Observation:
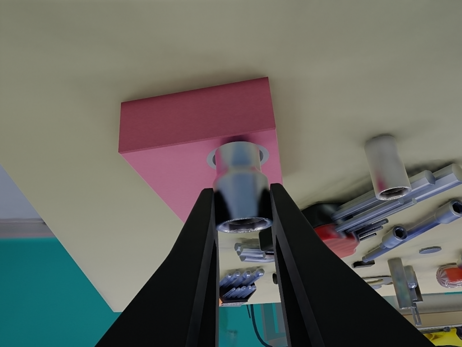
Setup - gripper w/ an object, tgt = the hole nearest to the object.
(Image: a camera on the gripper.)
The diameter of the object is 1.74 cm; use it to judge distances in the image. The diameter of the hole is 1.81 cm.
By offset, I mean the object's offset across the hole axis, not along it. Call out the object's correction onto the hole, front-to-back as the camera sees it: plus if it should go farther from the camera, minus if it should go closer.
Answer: +11.9 mm
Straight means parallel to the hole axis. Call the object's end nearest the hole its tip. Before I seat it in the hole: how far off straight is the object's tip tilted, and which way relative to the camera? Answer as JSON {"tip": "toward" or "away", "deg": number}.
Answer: {"tip": "toward", "deg": 4}
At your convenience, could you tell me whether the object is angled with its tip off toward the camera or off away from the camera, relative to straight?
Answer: Toward
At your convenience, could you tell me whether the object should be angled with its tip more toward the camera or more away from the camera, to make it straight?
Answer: Away
